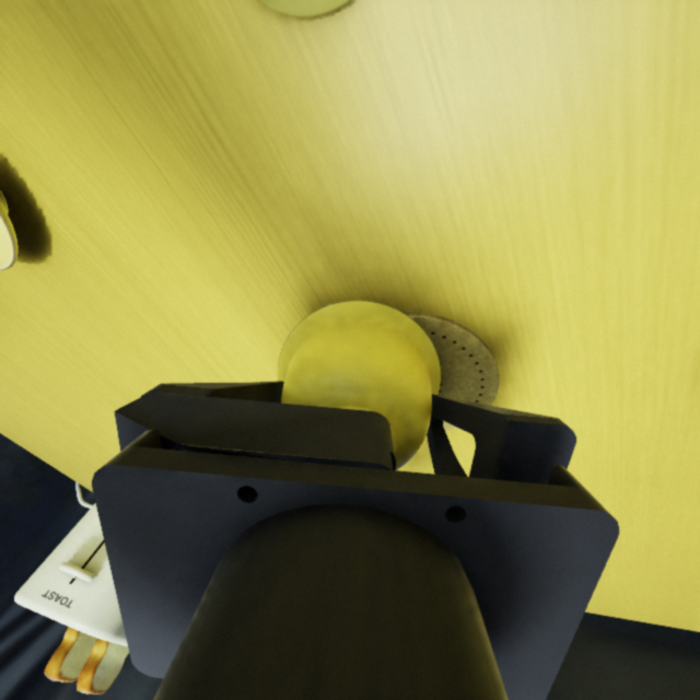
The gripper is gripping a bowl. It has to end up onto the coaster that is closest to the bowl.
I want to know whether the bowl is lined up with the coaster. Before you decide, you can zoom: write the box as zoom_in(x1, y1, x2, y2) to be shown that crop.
zoom_in(160, 100, 580, 520)
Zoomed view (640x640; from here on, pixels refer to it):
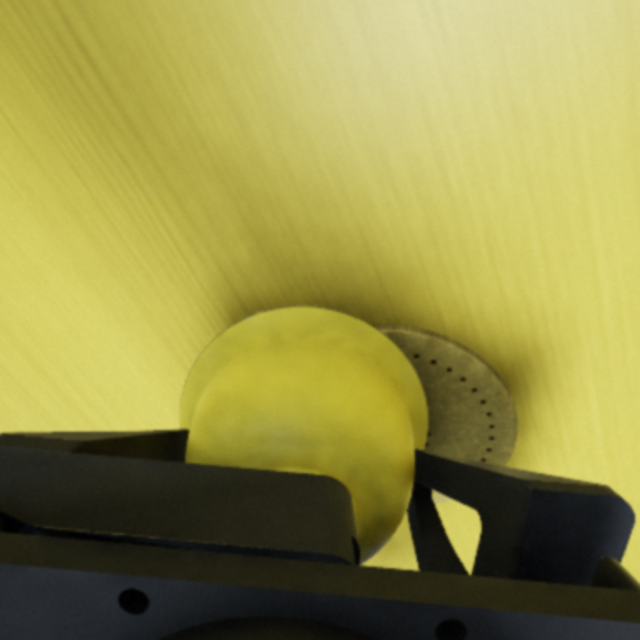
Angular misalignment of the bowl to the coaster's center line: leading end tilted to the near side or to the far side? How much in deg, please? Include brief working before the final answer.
If it were straight, the bowl would be seen about 47° from end-on
It's seen about 27° from end-on
Its tail end leans 47 - 27 = 20° to the near side, so its leading end points to the far side
Answer: far side, 20°
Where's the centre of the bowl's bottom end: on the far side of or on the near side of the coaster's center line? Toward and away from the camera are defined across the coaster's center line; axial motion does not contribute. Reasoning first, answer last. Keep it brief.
Leading end at [301, 426], coaster at [386, 432]
Gap along the axis ≈ 18.0 mm
Pushed straight on, it lands at [313, 395]
Its miss has a component of 16.8 px to the near side
Scale that way ≈ 1.82 px/mm
Offset = 16.8 / 1.82 = 9.2 mm
Answer: near side
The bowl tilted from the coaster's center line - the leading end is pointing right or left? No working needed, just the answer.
left
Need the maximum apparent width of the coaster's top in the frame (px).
247 px
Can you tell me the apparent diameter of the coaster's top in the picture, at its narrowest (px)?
174 px
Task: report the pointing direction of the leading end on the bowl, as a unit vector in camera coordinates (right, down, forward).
[0.05, -0.37, 0.93]
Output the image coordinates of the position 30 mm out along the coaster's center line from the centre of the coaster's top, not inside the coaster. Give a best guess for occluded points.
[377, 491]
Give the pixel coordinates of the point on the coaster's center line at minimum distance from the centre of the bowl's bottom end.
[381, 465]
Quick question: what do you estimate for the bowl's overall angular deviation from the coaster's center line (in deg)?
21°
